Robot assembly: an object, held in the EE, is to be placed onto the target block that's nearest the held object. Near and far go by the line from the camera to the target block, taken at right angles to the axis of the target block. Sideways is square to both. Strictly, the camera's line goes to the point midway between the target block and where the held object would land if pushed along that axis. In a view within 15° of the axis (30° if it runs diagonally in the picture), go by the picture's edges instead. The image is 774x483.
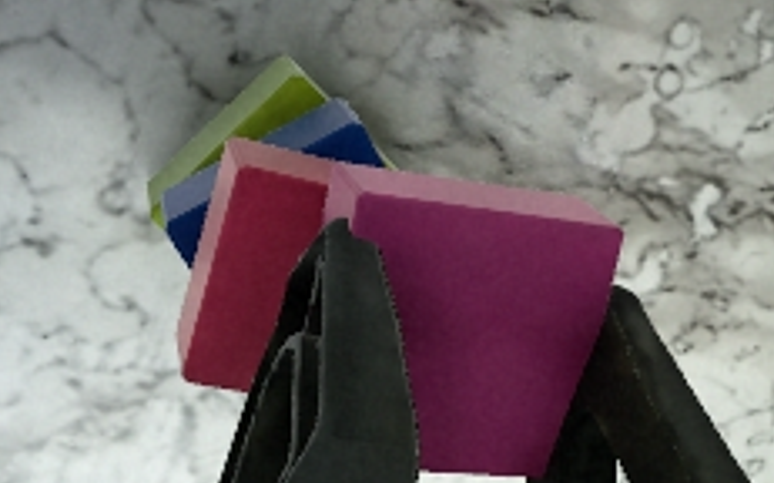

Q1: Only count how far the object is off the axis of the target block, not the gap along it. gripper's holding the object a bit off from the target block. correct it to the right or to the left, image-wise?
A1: to the left
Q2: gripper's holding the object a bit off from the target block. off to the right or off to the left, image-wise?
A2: to the right
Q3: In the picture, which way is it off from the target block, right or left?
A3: right
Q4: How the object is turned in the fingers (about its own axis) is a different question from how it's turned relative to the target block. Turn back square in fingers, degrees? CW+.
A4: +7°
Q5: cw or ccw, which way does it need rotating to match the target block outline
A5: cw
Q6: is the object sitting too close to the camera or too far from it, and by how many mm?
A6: too close to the camera, 0.7 mm
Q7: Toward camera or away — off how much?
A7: 0.7 mm toward the camera.
